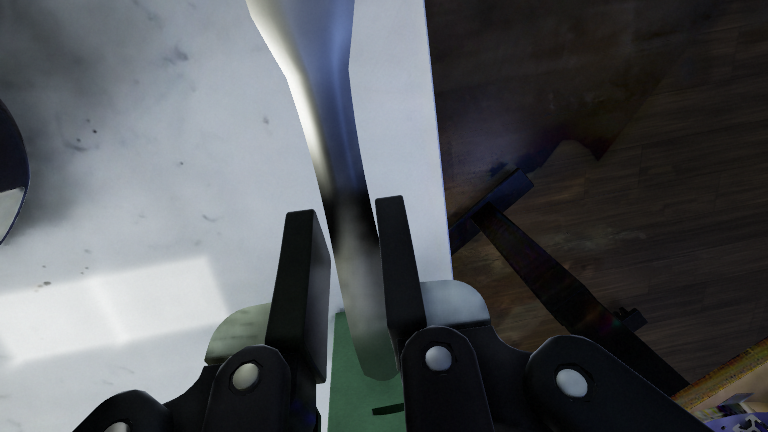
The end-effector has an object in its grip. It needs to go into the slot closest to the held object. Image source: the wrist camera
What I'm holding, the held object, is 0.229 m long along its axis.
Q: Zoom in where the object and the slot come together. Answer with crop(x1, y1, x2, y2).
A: crop(250, 162, 520, 432)
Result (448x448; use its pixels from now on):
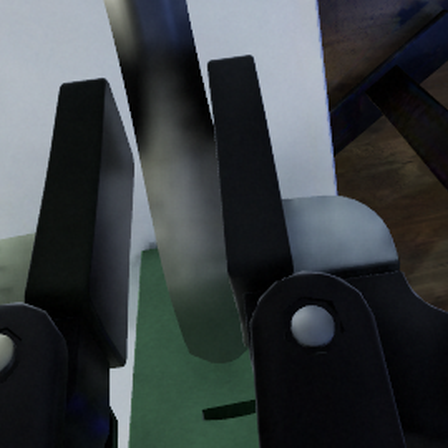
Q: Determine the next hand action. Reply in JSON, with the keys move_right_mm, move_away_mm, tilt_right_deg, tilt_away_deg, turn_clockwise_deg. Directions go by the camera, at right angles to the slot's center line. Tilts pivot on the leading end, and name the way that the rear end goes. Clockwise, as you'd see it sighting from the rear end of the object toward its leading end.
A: {"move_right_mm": 0.4, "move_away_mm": 1.1, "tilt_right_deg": 1, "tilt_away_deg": 15, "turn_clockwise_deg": 0}
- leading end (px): [224, 358]
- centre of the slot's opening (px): [236, 410]
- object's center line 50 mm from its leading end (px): [195, 224]
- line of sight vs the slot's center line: 40 degrees
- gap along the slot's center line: 19.2 mm
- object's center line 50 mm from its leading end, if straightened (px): [189, 182]
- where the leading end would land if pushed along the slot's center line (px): [236, 414]
